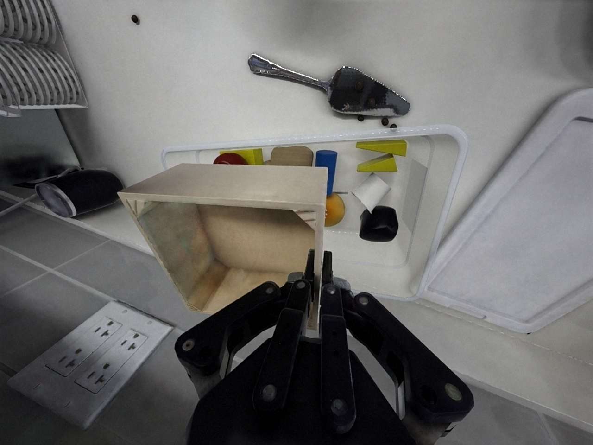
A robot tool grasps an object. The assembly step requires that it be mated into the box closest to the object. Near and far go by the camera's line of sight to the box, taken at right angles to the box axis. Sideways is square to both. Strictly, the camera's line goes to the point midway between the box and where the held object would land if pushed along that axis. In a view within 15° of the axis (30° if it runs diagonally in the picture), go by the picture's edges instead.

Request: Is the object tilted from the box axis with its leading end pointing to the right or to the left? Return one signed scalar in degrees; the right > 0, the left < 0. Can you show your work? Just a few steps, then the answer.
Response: Leading end at (260, 227)
50 mm back along its center line: (242, 262)
If it were straight, that would be at (233, 258)
The difference has a component of 9.3 px to the right
At about 1.21 px/mm, that's 9.3 / 1.21 = 7.7 mm
Its tail end leans asin(7.7 / 50) = 9° that way, so its leading end points to the left
So: -9
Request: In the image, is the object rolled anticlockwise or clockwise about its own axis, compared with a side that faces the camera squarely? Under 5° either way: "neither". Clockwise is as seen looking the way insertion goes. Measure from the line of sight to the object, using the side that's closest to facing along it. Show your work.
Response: Across its leading end, its midline runs from (202, 223) to (324, 232)
Square to the camera, that would run from (200, 197) to (314, 255)
So it's rolled about 29° anticlockwise
So: Anticlockwise
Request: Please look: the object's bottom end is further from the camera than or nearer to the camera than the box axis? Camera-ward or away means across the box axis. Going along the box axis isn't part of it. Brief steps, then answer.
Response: Leading end at (260, 227), box at (286, 225)
Gap along the axis ≈ 43.7 mm
Pushed straight in, it lands at (276, 209)
Its miss has a component of 6.8 px nearer to the camera
Scale that way ≈ 0.64 px/mm
Offset = 6.8 / 0.64 = 10.6 mm
So: Nearer
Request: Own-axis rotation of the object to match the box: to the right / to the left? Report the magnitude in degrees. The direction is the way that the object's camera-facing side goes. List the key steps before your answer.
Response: Across its leading end, its midline runs from (202, 223) to (324, 232)
Matched to the box, that would run from (204, 227) to (324, 227)
So it's rolled about 5° to the right
So: 5° left
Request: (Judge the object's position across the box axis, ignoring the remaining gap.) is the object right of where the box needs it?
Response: no
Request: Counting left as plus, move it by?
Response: -21.5 mm
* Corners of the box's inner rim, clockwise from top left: (160, 152), (465, 132), (415, 300), (208, 265)
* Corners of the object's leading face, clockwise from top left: (180, 162), (328, 166), (321, 276), (218, 265)
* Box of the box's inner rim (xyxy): [160, 132, 465, 300]
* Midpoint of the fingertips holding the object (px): (319, 259)
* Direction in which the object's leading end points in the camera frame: [0.16, -0.56, 0.81]
